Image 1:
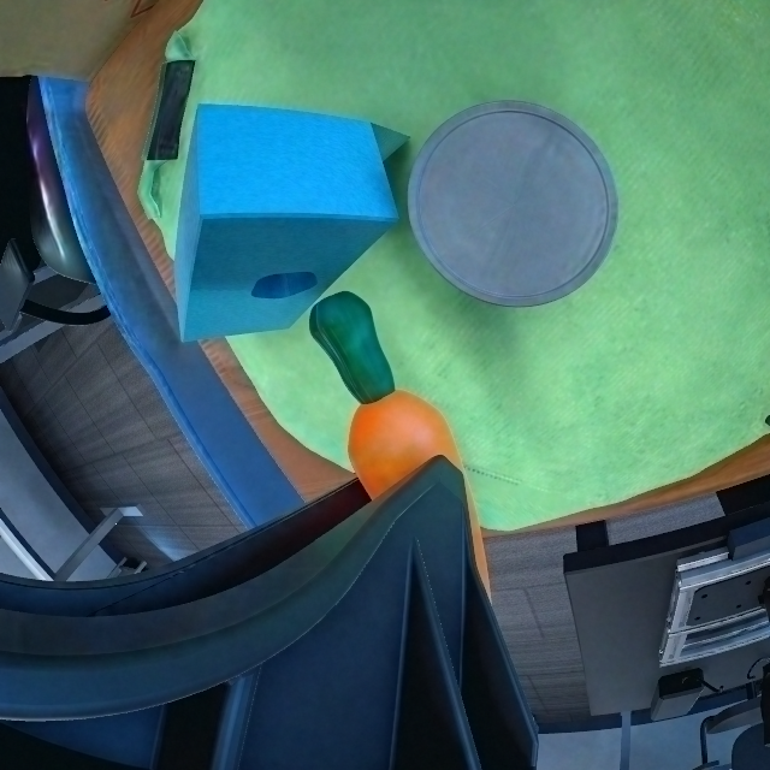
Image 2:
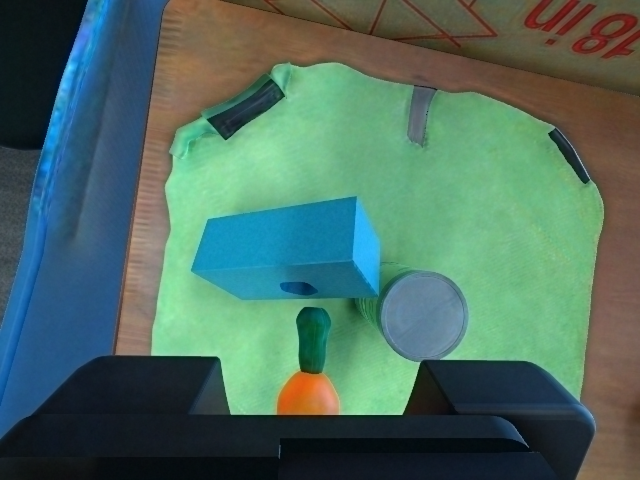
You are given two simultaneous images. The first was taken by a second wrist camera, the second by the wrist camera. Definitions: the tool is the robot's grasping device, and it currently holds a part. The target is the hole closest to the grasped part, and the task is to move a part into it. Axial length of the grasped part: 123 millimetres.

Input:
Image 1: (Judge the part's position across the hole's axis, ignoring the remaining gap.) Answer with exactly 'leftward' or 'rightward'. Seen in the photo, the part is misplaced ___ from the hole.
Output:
rightward

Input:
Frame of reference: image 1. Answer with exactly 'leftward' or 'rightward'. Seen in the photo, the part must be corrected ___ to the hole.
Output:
leftward

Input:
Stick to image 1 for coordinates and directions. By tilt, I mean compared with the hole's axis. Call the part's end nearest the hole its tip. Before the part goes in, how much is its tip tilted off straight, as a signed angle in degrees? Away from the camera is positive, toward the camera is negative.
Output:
-9°

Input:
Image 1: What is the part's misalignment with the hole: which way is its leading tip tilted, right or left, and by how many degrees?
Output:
Left, 13 degrees

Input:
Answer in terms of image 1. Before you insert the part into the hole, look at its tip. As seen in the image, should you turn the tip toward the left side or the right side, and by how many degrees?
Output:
The right side, 13 degrees

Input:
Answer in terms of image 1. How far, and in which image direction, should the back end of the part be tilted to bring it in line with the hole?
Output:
13° to the left
